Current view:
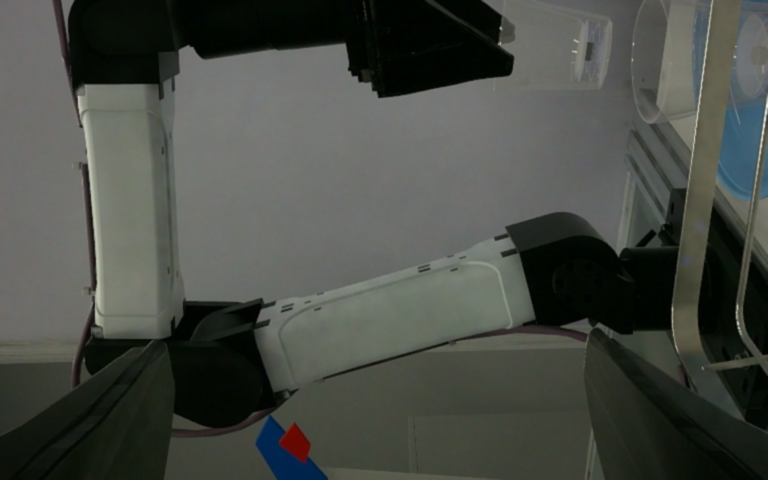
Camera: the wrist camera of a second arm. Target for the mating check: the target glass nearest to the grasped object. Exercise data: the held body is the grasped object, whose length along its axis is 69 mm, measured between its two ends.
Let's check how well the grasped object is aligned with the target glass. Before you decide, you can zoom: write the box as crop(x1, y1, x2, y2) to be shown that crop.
crop(440, 0, 680, 240)
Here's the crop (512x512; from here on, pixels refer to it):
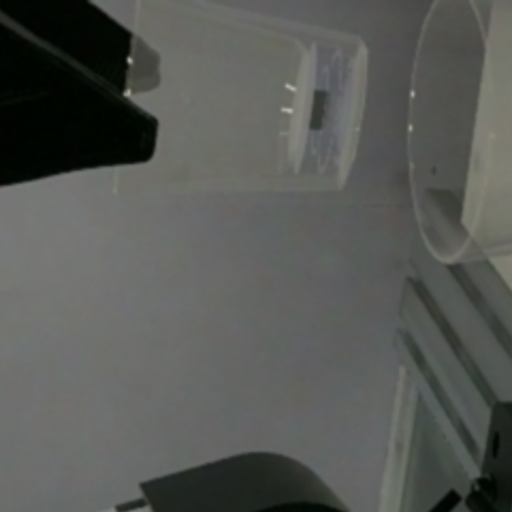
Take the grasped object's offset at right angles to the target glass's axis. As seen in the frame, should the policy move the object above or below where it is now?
Below
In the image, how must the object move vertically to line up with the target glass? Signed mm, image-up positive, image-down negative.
-4.6 mm
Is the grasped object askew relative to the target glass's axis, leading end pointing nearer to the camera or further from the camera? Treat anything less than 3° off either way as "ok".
nearer
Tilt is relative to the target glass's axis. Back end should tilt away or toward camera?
toward
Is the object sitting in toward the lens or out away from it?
out
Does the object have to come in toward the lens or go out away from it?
in
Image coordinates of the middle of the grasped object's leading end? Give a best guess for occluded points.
(353, 113)
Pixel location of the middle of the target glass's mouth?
(447, 125)
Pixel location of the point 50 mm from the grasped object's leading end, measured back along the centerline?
(187, 97)
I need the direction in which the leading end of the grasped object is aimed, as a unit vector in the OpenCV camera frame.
[0.99, 0.12, -0.09]
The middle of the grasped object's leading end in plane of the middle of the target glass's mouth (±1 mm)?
no
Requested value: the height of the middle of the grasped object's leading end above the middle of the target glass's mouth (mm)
25.5 mm
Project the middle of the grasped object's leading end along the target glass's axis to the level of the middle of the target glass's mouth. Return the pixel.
(437, 110)
